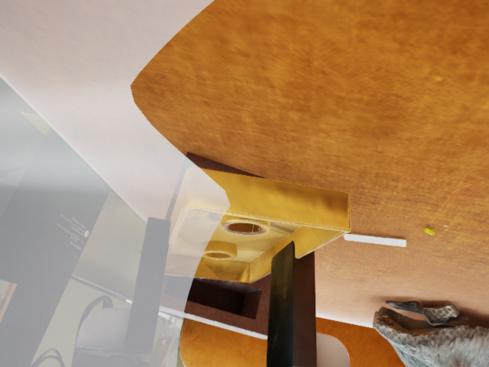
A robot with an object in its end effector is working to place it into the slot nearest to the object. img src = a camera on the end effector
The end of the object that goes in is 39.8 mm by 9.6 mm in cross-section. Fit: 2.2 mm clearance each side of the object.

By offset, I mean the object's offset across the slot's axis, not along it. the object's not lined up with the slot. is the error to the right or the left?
to the left
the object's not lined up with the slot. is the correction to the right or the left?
to the right
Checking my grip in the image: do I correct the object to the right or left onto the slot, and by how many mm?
Right, 8 mm
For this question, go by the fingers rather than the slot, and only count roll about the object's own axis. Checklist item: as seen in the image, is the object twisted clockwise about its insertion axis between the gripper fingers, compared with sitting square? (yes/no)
No
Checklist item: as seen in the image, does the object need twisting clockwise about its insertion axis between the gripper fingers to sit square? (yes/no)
Yes
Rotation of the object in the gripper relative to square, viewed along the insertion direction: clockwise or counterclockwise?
Counterclockwise
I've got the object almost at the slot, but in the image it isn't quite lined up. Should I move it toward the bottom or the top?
bottom
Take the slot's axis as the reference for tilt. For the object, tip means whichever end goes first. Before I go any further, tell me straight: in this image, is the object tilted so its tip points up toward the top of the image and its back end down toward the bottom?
No
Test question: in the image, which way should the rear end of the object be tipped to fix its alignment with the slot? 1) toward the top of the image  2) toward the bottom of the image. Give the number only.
2
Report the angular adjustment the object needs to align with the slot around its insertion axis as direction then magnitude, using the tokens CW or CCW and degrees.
CW 10.3
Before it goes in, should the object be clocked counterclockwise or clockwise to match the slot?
clockwise
